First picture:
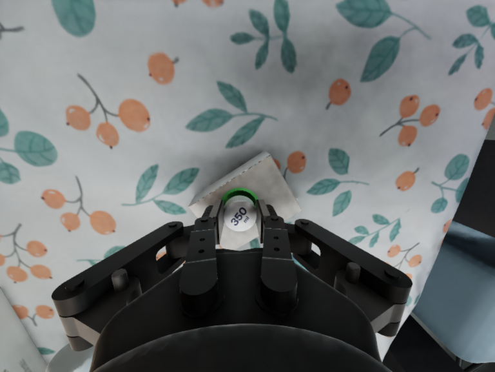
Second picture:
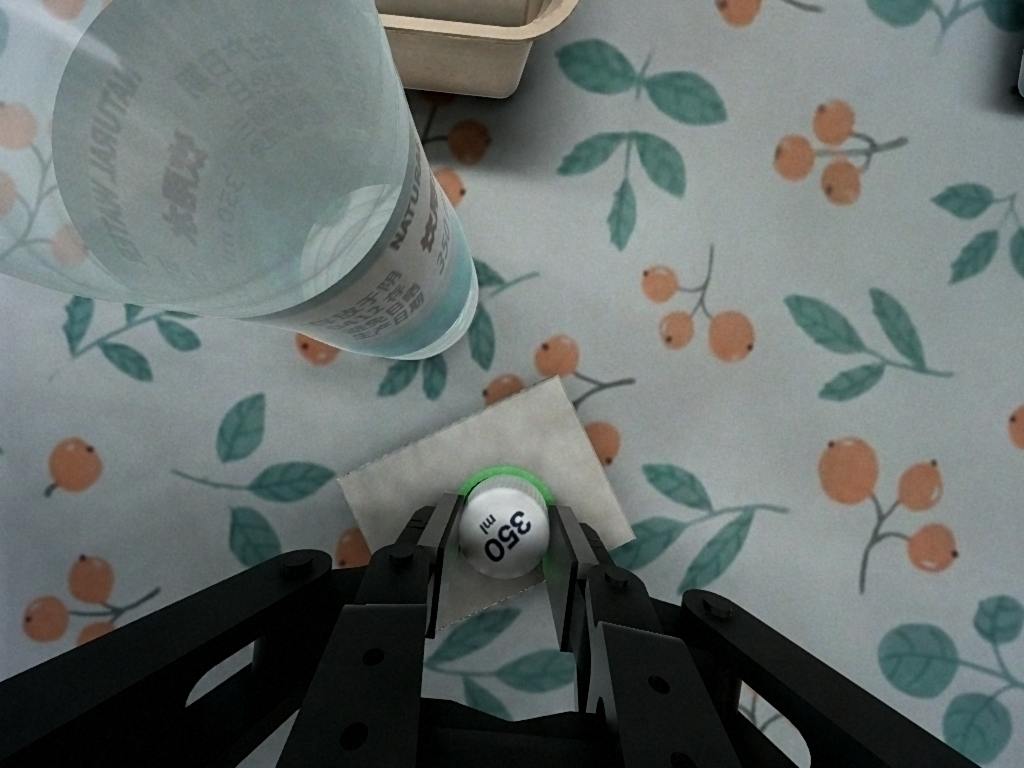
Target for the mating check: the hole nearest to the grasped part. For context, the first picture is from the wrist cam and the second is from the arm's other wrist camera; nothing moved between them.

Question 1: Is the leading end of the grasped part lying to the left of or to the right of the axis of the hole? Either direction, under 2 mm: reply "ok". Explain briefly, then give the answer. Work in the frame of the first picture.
Leading end at (239, 210), hole at (239, 206)
Gap along the axis ≈ 2.3 mm
Pushed straight in, it lands at (239, 209)
Its miss has a component of 0.6 px to the left
Scale that way ≈ 1.05 px/mm
Offset = 0.6 / 1.05 = 0.6 mm
Final answer: ok
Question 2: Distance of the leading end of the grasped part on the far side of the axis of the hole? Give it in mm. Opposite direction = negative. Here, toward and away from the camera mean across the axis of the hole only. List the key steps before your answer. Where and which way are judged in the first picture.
The first picture: leading end at (239, 210), hole at (239, 206)
The second picture: leading end at (505, 515), hole at (504, 519)
Let g be the gap along the axis, d the offset away from the first picture's camera, and s the offset to the right in the first picture
s ≈ -0.6 mm
In the first picture it looks 3.2 mm out along the axis: 0.42 g + 0.91 d = 3.2
In the second picture it looks -1.5 mm out along the axis: 0.38 g - 0.93 d + 0.04 s = -1.5
Solving: g = 2.2 mm, d = 2.5 mm
Final answer: 2.5
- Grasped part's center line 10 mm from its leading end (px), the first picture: (240, 214)
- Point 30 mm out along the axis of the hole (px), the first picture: (241, 222)
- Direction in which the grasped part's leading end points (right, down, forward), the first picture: [-0.09, -0.27, 0.96]
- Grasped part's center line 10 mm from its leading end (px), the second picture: (504, 528)
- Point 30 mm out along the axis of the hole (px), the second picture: (499, 563)
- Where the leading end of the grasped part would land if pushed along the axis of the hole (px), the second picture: (505, 512)
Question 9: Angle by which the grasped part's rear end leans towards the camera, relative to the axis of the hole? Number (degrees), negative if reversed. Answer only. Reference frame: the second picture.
-2
